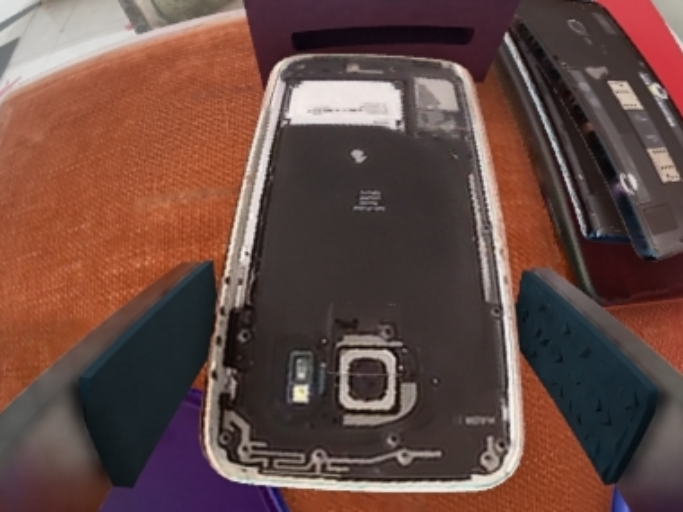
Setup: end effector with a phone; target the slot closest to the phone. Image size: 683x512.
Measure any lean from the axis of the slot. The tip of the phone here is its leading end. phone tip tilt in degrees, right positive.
7
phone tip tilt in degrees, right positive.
7
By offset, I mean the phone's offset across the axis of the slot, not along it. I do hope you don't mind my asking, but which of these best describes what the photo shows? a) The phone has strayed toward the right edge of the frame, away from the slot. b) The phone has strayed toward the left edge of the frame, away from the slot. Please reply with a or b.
b
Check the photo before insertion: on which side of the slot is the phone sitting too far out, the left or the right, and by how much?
The left, 7.6 mm
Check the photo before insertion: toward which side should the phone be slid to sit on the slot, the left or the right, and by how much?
The right, 7.6 mm
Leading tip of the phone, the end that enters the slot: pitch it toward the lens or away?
Toward the lens
